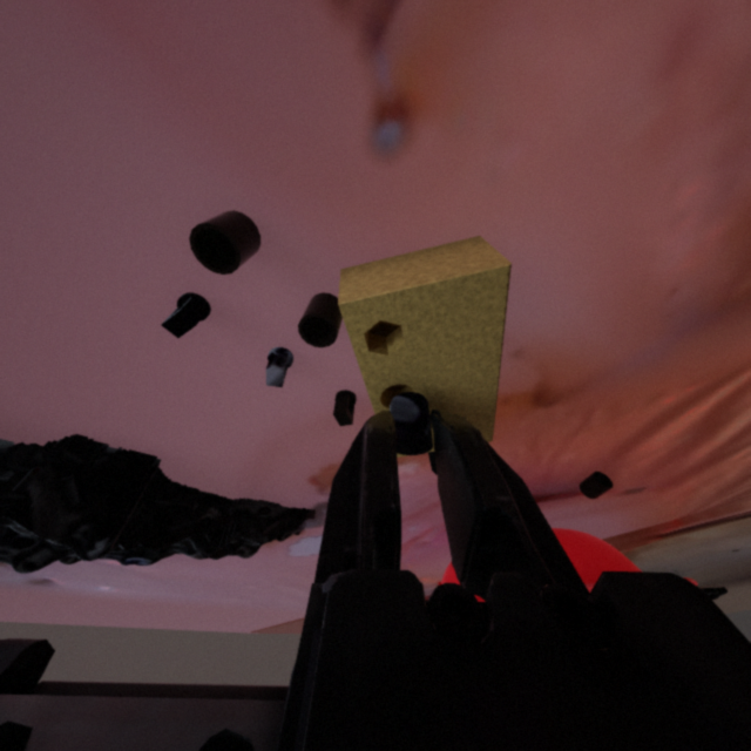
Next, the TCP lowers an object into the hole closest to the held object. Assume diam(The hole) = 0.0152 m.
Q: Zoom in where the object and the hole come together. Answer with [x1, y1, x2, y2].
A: [350, 340, 480, 470]
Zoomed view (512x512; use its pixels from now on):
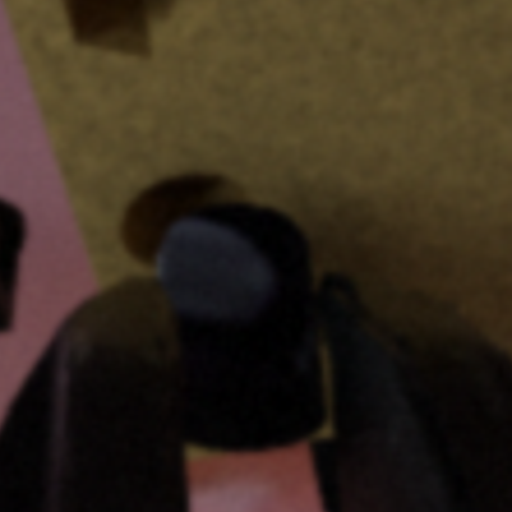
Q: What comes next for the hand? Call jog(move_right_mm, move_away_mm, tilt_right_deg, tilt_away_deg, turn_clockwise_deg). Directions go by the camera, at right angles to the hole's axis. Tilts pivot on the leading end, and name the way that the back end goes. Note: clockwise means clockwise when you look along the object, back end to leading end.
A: jog(-4.0, 5.1, 6, -8, 0)
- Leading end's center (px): (232, 229)
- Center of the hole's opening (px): (191, 225)
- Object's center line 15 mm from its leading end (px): (240, 366)
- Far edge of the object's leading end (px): (239, 265)
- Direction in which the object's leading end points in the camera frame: [0.03, -0.78, 0.63]
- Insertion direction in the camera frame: [-0.06, -0.66, 0.75]
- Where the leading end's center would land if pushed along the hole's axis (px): (223, 185)
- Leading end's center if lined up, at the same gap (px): (199, 270)
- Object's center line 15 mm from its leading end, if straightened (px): (257, 351)
